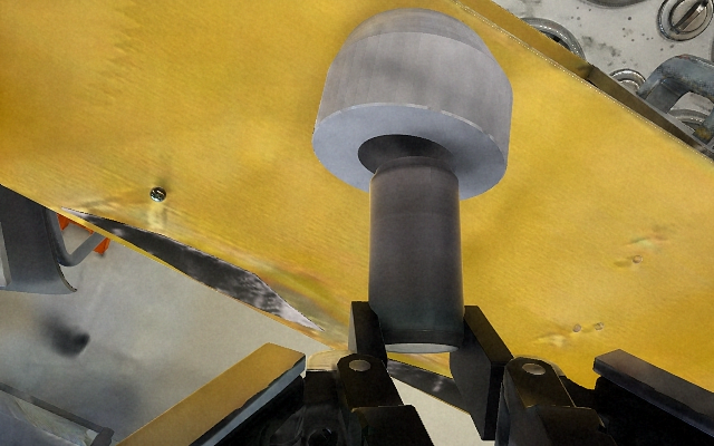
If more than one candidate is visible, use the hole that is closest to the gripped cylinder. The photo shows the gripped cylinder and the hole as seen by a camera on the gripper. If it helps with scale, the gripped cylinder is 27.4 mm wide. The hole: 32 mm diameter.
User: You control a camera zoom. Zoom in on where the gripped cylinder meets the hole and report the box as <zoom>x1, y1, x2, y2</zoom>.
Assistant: <zoom>240, 50, 590, 400</zoom>
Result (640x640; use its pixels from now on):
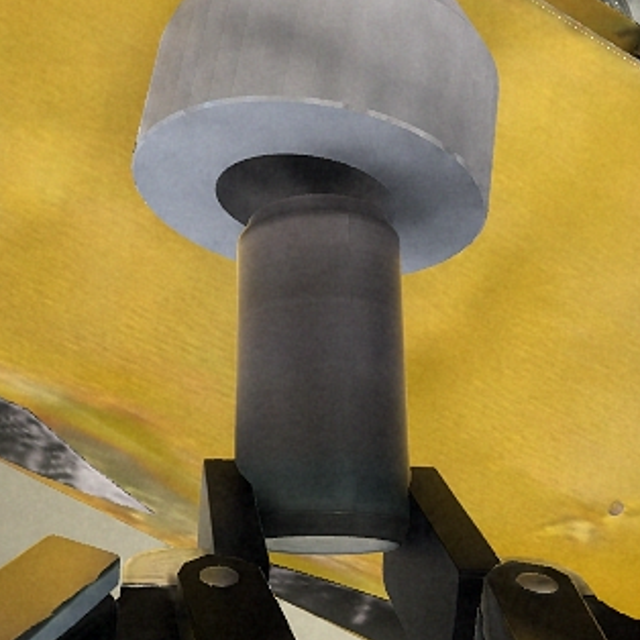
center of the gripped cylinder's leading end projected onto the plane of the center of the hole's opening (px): [321, 198]
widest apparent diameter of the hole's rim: 183 px
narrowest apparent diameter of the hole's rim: 88 px
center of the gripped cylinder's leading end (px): [317, 224]
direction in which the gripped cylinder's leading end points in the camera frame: [0.02, -0.94, 0.33]
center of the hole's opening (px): [304, 203]
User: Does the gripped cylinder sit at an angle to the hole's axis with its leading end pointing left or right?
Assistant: left
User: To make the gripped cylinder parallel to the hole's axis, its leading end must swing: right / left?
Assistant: right
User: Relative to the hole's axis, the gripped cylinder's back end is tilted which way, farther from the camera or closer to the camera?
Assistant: farther
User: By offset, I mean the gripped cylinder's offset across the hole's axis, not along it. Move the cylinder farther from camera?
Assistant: Yes
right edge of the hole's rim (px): [396, 217]
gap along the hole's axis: 5.0 mm
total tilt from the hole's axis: 10°
